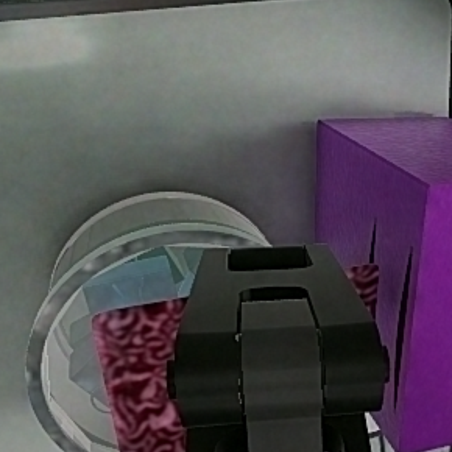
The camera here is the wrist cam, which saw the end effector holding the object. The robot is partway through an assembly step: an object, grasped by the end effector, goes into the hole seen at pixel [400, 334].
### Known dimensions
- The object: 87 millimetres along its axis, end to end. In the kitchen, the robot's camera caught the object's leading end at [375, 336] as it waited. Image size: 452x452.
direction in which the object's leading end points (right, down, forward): [0.91, -0.19, 0.38]
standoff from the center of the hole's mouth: 5.0 mm
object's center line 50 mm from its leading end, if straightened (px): [229, 359]
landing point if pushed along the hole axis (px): [388, 334]

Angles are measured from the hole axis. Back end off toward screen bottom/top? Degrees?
Toward screen bottom, 3°

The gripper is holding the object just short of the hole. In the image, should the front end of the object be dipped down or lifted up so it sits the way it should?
down

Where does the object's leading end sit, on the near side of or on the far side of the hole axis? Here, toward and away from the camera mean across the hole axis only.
far side

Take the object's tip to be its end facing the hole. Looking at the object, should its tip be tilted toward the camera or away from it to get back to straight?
toward

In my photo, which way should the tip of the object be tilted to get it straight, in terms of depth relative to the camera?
Toward the camera
